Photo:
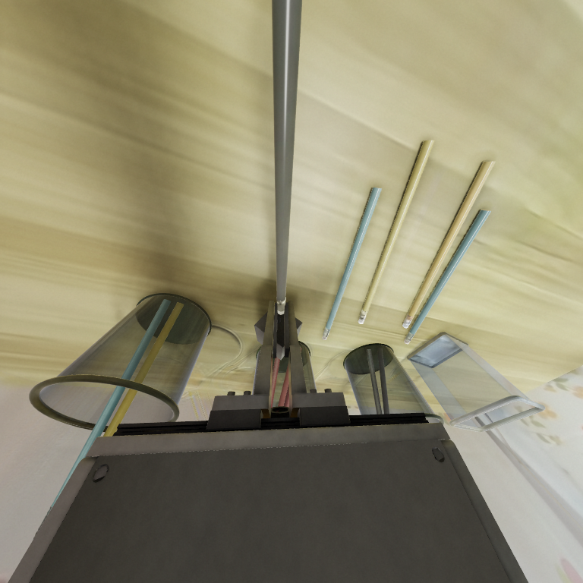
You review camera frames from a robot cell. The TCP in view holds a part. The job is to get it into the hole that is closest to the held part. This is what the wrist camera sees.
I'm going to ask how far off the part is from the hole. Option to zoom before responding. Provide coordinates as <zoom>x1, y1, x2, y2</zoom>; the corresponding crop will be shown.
<zoom>230, 260, 330, 360</zoom>
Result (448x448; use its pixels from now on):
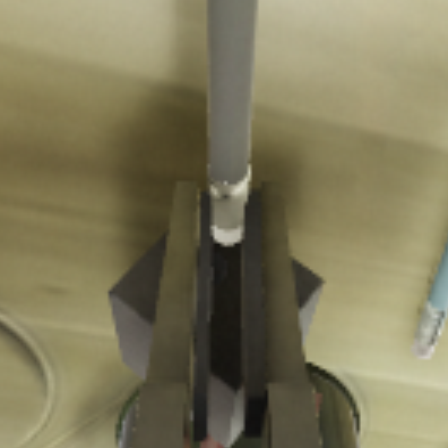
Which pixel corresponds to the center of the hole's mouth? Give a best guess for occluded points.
[209, 267]
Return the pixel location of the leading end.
[227, 232]
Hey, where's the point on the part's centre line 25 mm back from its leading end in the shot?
[229, 161]
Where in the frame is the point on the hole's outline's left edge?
[189, 266]
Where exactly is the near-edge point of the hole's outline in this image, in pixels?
[207, 285]
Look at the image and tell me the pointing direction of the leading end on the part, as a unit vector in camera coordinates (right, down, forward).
[-0.06, 0.59, 0.80]
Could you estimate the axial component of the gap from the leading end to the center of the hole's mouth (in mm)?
18.0 mm
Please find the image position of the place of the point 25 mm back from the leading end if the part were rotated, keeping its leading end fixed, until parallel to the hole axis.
[233, 162]
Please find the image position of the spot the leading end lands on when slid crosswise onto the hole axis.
[210, 227]
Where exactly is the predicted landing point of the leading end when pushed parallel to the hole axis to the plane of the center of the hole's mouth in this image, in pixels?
[224, 271]
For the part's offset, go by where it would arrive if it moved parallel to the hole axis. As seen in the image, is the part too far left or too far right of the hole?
Too far right
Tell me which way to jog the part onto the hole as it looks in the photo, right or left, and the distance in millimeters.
Left, 3.5 millimeters
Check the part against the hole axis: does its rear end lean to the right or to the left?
Left
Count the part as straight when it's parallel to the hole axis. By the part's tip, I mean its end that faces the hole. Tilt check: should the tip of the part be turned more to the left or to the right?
left
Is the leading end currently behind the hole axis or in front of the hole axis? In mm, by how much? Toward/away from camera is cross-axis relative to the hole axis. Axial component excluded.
In front, 0.8 mm
